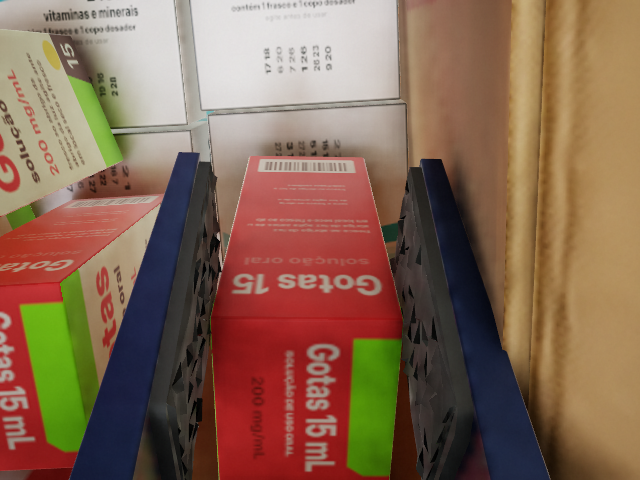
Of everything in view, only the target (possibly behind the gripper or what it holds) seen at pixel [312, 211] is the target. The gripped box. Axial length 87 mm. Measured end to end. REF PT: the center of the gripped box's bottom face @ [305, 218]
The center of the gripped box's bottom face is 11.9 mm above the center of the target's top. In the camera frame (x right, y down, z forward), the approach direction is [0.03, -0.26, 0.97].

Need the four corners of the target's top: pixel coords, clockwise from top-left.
[205, 113], [407, 101], [412, 303], [225, 311]
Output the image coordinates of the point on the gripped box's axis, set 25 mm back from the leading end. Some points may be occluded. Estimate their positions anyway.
[305, 256]
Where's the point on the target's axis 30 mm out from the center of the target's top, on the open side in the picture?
[308, 235]
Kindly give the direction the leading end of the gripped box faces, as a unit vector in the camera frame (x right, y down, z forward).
[-0.02, -0.43, 0.90]
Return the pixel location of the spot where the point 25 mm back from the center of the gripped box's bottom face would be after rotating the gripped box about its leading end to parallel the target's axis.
[301, 239]
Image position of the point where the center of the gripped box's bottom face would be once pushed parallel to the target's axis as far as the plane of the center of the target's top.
[307, 210]
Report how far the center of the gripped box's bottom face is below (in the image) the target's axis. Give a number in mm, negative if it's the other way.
-0.4
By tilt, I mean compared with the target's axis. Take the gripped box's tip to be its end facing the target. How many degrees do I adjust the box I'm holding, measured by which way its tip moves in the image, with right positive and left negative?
3°
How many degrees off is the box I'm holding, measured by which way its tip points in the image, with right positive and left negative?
-3°
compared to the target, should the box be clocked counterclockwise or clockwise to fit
counterclockwise
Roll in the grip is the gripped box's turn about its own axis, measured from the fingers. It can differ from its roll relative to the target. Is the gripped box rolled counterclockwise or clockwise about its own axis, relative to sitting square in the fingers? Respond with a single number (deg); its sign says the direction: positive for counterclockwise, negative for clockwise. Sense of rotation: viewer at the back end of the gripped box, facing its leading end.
1
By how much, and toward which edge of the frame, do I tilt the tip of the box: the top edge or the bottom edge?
11° toward the bottom edge
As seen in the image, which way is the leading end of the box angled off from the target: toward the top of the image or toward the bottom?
top
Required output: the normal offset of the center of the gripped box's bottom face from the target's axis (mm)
1.6
